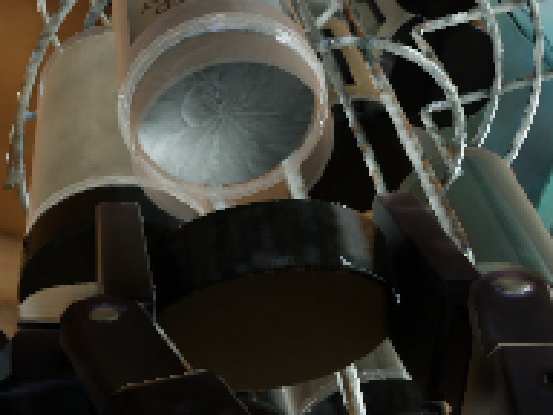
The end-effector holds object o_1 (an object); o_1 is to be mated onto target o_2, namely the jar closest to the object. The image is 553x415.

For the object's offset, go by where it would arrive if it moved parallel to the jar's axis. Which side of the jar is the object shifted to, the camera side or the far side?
The far side, 7.2 mm.
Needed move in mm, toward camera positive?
7.2 mm
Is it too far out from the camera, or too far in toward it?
Too far out from the camera, 7.2 mm.
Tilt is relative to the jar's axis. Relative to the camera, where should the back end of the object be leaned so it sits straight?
Toward the camera
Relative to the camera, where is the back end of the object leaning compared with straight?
Away from the camera
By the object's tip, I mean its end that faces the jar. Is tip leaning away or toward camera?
toward
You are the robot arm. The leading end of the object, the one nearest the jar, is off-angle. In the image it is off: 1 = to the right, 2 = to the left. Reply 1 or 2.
1
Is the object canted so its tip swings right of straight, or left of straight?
Right
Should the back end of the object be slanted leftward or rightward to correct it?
It should be slanted rightward.
